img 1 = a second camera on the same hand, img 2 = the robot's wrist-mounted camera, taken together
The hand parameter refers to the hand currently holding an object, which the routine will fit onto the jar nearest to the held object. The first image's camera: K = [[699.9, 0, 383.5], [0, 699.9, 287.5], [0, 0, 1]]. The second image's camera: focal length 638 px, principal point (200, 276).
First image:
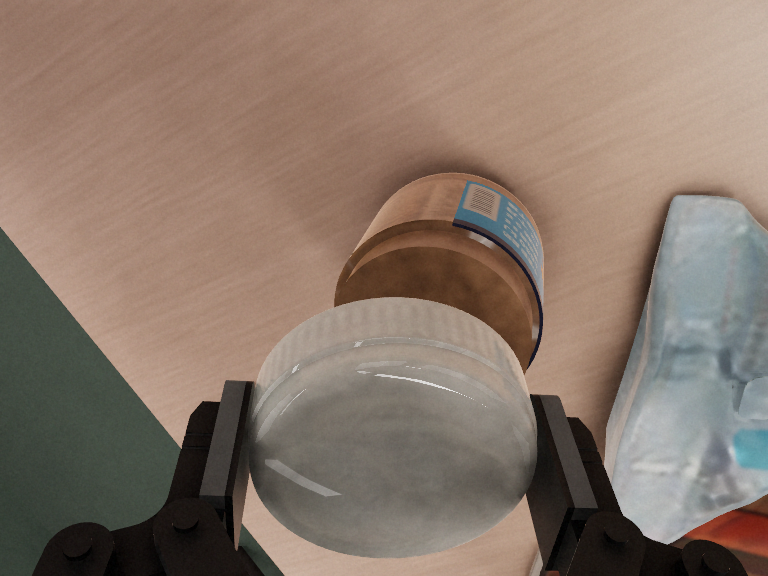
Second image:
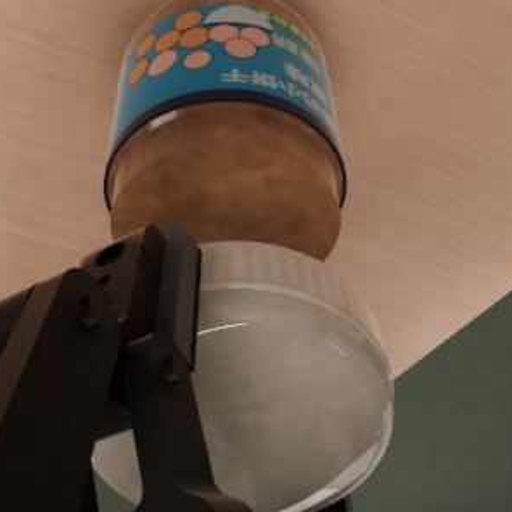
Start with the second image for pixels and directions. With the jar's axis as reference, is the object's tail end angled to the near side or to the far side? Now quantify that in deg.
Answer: 16.4° to the near side
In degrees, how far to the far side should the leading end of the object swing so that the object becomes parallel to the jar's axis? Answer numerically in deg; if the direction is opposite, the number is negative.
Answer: -16.4
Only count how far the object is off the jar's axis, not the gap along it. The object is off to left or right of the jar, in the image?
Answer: Right
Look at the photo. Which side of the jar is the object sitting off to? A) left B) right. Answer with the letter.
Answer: B
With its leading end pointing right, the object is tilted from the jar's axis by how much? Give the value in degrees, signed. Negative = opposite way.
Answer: -0.3
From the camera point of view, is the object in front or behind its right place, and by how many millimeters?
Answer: Behind, 4.5 mm
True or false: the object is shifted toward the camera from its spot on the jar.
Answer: False
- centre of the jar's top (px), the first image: (428, 339)
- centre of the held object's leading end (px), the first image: (390, 404)
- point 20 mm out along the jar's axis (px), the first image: (418, 375)
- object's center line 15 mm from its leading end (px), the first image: (392, 449)
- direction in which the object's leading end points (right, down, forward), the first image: [-0.03, -0.58, 0.82]
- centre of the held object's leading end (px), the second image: (231, 362)
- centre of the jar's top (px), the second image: (224, 232)
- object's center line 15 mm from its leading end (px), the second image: (232, 409)
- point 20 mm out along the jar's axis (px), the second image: (225, 292)
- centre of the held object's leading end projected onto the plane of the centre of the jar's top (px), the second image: (229, 243)
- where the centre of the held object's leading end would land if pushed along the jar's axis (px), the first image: (414, 334)
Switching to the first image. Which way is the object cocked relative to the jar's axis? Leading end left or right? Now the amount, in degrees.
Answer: 15.4° left
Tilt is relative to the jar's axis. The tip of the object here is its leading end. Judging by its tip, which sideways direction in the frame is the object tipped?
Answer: Left
